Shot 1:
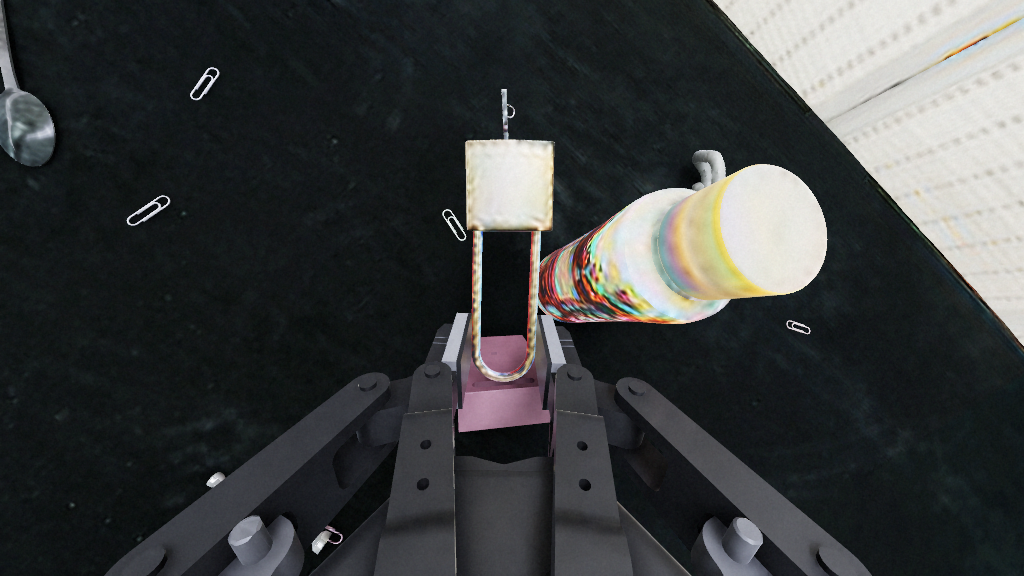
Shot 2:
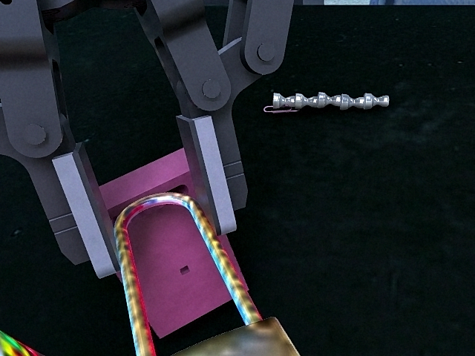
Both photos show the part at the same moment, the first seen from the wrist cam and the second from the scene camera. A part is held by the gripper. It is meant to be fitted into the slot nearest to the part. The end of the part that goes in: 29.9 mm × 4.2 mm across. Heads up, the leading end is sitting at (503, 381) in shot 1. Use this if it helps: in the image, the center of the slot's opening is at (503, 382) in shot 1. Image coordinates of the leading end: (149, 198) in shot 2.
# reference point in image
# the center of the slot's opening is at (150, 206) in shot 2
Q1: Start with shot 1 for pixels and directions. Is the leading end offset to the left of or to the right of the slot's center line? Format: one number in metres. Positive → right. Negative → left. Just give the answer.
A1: -0.0003
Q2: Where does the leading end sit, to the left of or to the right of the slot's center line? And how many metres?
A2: 0.0003 m left
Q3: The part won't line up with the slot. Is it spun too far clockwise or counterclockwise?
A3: It's spun 10° too far clockwise.
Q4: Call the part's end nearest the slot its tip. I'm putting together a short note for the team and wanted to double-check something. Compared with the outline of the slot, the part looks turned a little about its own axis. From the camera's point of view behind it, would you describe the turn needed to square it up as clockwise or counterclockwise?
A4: Counterclockwise
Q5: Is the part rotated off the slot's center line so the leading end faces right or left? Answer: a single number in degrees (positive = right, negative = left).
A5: 0
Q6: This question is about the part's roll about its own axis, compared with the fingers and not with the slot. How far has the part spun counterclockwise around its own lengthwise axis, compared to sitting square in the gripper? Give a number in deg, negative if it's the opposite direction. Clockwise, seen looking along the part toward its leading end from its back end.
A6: -2
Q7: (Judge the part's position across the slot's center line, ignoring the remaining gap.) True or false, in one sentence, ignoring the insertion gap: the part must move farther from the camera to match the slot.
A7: True, it must move farther from the camera.
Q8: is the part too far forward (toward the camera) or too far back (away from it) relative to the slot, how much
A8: too far forward, 5.4 mm
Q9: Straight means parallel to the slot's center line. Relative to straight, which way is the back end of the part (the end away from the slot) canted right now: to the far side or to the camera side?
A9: Far side
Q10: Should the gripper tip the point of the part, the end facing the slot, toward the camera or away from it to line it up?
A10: Away from it
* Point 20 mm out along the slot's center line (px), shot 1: (504, 344)
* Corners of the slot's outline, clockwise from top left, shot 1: (471, 382), (533, 377), (535, 382), (472, 387)
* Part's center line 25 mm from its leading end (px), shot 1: (503, 330)
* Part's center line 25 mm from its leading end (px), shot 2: (166, 237)
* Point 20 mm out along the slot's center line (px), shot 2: (162, 234)
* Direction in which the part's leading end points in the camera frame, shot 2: [-0.39, -0.46, 0.80]
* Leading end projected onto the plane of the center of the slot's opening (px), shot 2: (147, 193)
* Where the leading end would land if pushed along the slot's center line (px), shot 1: (503, 388)
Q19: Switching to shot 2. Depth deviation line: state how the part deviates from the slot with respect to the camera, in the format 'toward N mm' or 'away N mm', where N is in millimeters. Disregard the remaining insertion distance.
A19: toward 5.4 mm
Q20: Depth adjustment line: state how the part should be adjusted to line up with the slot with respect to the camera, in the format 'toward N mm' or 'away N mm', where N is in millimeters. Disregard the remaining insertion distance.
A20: away 5.4 mm
